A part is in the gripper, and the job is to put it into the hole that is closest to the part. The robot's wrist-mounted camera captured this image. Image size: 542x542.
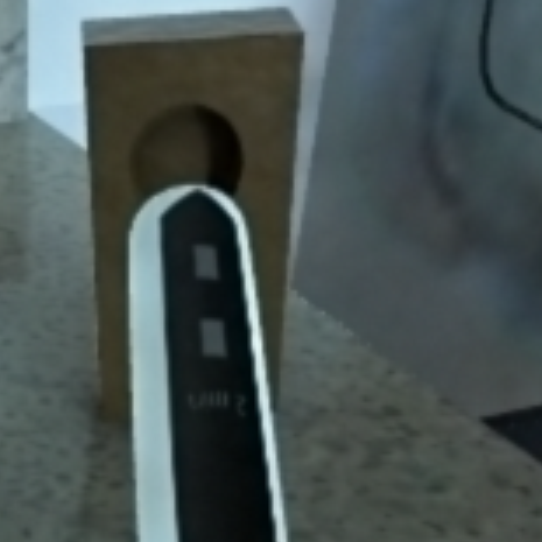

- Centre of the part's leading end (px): (186, 230)
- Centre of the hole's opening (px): (185, 167)
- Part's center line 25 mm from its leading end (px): (195, 321)
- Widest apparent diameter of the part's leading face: 113 px
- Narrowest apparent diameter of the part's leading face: 90 px
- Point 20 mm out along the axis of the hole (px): (194, 197)
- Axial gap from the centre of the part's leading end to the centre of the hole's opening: 52.2 mm
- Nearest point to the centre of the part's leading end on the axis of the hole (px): (209, 252)
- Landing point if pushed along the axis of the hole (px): (165, 146)
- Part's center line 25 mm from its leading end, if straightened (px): (199, 281)
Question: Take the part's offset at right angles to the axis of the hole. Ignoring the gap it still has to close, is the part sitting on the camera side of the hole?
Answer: Yes
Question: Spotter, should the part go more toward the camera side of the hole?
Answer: No
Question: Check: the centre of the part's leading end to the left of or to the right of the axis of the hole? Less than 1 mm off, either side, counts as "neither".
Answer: Left
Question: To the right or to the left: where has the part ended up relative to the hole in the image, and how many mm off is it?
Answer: To the left, 3.4 mm
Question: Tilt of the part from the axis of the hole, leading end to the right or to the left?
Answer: Right
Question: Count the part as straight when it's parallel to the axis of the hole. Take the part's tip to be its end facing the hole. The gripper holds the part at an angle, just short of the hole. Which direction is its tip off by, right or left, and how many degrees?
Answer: Right, 6 degrees
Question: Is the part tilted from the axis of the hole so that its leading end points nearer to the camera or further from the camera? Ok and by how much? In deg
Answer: 20 degrees nearer
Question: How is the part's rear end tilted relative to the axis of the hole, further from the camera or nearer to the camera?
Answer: Further
